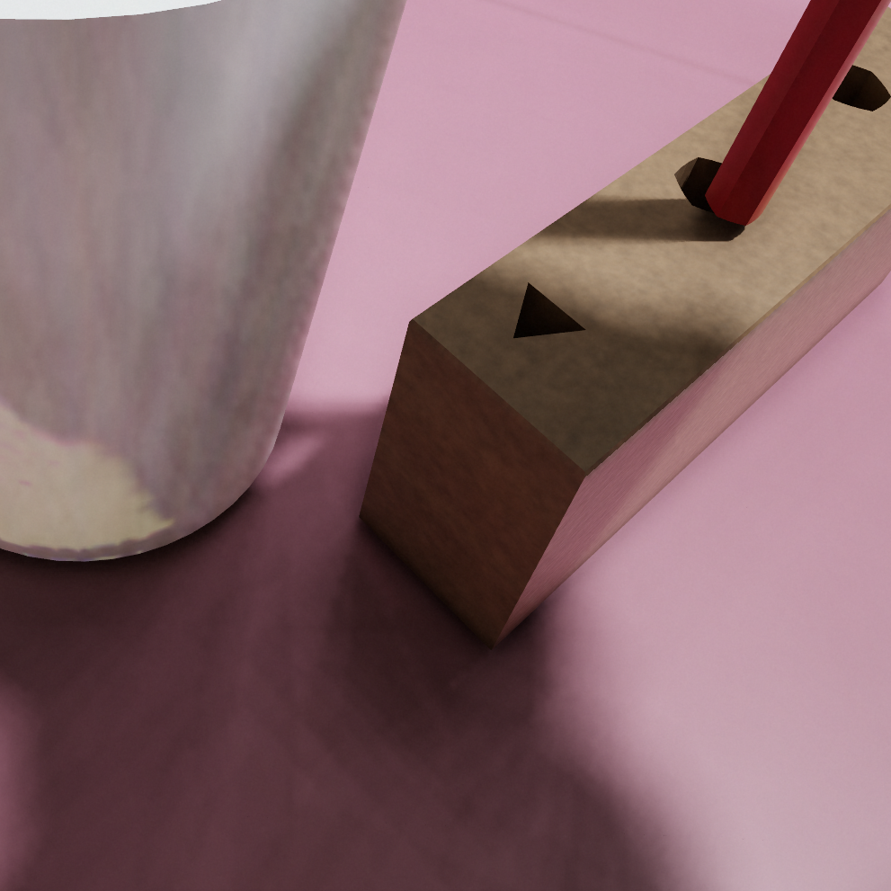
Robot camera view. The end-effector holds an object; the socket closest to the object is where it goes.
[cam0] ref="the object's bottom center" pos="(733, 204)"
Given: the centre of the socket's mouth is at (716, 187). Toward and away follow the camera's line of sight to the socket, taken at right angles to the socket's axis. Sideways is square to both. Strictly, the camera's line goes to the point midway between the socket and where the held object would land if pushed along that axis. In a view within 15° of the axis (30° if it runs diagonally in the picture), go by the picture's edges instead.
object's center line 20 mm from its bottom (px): (794, 97)
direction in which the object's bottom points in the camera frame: [-0.15, 0.62, 0.77]
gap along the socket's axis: 3.3 mm
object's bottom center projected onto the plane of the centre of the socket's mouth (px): (724, 219)

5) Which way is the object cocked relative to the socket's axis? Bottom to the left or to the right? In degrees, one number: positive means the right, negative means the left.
-1

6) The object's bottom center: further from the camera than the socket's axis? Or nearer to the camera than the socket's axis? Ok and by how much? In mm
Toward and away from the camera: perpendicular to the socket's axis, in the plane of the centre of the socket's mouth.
5.9 mm nearer

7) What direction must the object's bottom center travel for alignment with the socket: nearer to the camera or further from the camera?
further

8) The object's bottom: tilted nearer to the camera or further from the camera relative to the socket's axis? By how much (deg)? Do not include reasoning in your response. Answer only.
1 deg nearer
